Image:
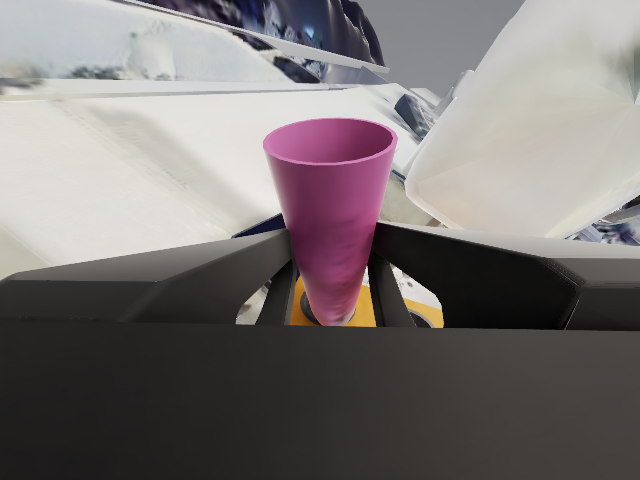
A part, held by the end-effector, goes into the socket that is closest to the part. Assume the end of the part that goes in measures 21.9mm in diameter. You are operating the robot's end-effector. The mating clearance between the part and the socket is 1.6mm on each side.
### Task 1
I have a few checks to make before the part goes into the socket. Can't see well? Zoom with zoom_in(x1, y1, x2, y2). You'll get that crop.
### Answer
zoom_in(240, 140, 470, 370)
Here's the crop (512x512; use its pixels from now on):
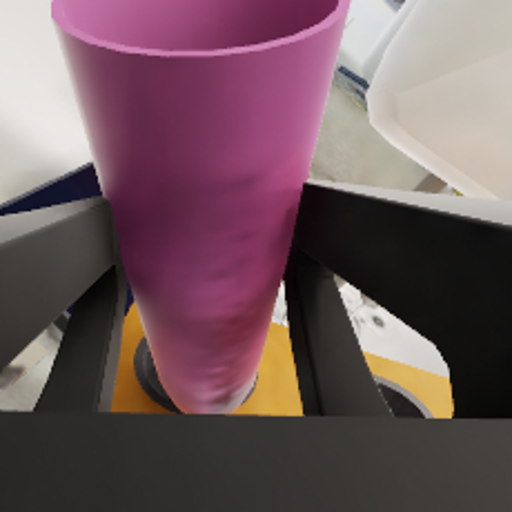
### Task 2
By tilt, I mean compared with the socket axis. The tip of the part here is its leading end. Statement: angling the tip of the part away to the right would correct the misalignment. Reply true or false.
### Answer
false
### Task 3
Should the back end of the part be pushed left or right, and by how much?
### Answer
Right, 7°
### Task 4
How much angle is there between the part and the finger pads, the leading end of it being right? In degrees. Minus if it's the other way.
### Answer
+1
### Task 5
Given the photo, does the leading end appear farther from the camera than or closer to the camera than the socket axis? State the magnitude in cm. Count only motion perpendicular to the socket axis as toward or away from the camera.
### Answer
closer, 0.84 cm
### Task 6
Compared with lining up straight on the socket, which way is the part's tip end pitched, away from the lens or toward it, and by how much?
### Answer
Away from the lens, 6°
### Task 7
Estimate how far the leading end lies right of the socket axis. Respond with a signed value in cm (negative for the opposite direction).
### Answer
+0.35
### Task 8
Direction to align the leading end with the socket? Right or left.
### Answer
left
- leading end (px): (207, 385)
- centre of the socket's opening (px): (196, 363)
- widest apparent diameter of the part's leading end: 81 px
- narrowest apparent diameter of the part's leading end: 70 px
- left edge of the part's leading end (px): (167, 379)
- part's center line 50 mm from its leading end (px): (205, 210)
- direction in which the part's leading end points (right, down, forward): [0.04, 0.76, 0.65]
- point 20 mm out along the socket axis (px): (207, 303)
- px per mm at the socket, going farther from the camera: 3.3
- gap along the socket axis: 0.39 cm
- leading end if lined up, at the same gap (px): (198, 352)
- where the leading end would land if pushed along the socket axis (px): (205, 395)
